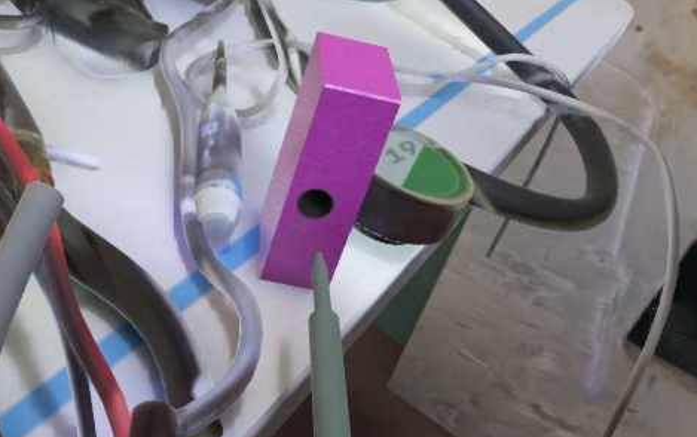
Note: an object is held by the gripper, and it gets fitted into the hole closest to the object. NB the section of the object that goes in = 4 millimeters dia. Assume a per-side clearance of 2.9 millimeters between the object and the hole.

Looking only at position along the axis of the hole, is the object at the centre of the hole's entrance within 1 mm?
no

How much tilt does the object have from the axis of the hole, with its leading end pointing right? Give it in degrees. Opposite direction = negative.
0

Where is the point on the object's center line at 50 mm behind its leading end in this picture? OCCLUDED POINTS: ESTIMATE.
[329, 390]

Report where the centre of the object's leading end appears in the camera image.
[318, 253]

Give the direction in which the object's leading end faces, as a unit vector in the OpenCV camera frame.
[0.02, -0.50, 0.87]

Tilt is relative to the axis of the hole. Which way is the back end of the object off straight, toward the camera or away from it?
Toward the camera, by 3°.

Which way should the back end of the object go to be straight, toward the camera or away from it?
Away from the camera, by 3°.

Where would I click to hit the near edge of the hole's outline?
[314, 190]

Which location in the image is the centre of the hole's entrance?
[315, 204]

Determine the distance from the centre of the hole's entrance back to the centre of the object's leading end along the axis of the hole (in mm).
22.2 mm

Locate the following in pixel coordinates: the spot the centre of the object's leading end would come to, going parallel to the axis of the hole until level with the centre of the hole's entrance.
[314, 204]

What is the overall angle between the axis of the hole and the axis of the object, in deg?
3 degrees
